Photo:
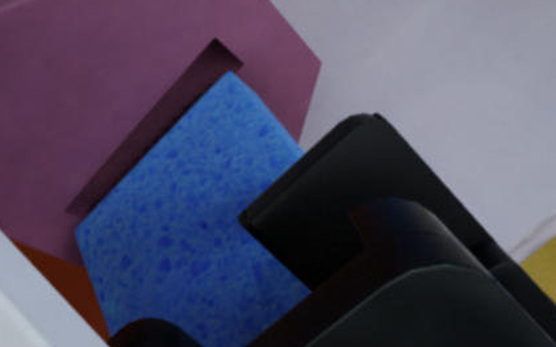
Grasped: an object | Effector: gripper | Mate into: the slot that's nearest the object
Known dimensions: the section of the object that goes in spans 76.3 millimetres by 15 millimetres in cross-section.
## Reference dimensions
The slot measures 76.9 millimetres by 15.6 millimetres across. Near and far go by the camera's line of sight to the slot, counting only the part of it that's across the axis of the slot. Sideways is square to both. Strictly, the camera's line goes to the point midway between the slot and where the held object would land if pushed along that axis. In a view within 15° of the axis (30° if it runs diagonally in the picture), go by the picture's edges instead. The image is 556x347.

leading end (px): [158, 162]
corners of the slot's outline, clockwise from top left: [215, 35], [244, 64], [96, 225], [62, 209]
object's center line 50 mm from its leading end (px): [215, 272]
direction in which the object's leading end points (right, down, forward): [-0.36, -0.69, 0.63]
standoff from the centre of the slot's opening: 7 mm
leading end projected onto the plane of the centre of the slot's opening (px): [151, 152]
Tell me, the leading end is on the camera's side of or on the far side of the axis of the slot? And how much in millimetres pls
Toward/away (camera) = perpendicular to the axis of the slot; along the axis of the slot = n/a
far side, 5 mm
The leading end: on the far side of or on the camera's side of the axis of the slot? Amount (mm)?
far side, 5 mm
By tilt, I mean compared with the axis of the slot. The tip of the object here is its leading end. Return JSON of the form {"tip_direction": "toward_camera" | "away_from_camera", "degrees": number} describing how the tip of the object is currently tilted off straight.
{"tip_direction": "toward_camera", "degrees": 2}
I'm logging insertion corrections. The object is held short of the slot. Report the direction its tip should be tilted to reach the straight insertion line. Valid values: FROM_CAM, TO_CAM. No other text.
FROM_CAM
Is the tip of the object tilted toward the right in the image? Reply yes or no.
yes
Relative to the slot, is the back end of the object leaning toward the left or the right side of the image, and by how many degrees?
Toward the left side, 3 degrees
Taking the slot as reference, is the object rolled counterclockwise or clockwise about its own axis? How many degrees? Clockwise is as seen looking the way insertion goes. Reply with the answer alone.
counterclockwise, 1°
